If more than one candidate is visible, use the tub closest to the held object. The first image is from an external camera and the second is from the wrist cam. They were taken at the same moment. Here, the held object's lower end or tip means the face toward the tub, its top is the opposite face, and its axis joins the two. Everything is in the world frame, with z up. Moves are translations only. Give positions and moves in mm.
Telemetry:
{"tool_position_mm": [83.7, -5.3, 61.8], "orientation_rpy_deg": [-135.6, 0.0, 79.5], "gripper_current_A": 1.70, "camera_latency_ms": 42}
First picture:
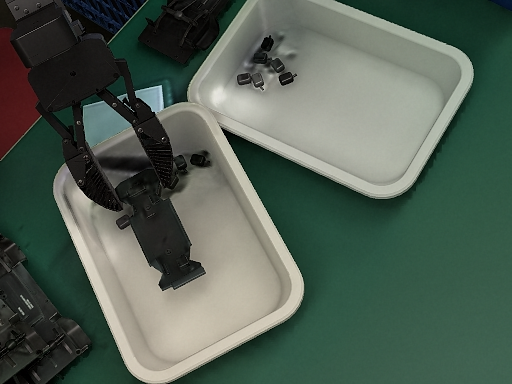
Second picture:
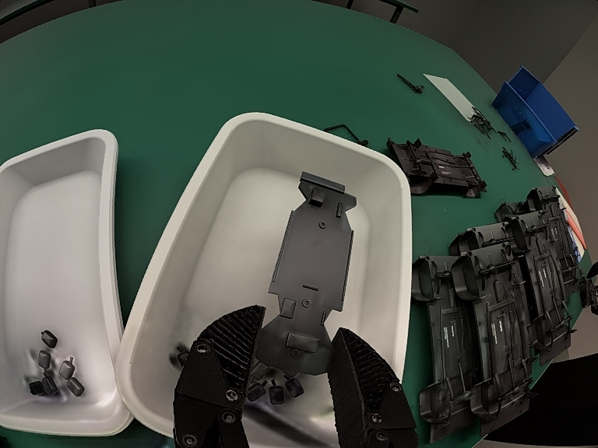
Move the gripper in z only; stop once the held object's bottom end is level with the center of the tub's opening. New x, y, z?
[83.7, -5.3, 52.9]
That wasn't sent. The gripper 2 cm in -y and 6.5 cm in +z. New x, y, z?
[83.7, -25.3, 126.8]
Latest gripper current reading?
1.70 A
